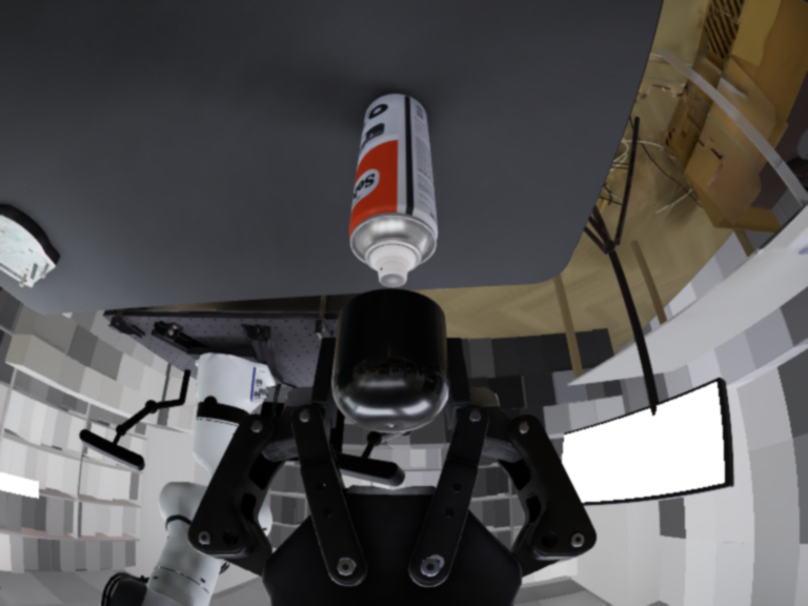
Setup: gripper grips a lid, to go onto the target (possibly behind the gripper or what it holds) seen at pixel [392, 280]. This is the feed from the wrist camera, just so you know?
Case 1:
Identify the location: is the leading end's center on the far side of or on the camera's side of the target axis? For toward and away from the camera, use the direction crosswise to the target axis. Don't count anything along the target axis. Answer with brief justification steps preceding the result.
Leading end at (391, 323), target at (392, 280)
Gap along the axis ≈ 27.1 mm
Pushed straight on, it lands at (392, 277)
Its miss has a component of 3.8 px towards the camera
Scale that way ≈ 1.02 px/mm
Offset = 3.8 / 1.02 = 3.7 mm
Final answer: camera's side

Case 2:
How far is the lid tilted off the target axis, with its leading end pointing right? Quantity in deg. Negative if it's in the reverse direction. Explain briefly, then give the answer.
Leading end at (391, 323)
50 mm back along its center line: (390, 420)
If it were straight, that would be at (390, 424)
The difference has a component of 0.2 px left
At about 2.33 px/mm, that's 0.2 / 2.33 = 0.1 mm
Its tail end leans asin(0.1 / 50) = 0° that way
Final answer: 0

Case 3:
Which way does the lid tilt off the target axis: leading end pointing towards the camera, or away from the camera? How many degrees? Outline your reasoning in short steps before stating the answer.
If it were straight, the lid would be seen about 64° from end-on
It's seen about 55° from end-on
Its tail end leans 64 - 55 = 9° towards the camera, so its leading end points away from the camera
Final answer: 9 deg away

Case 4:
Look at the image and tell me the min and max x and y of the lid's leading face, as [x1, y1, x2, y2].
[338, 288, 444, 350]

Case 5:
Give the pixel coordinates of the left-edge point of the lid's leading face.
(338, 322)

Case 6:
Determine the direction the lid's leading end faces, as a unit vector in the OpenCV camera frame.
[-0.01, -0.78, 0.62]

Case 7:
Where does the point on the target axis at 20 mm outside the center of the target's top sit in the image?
(392, 313)
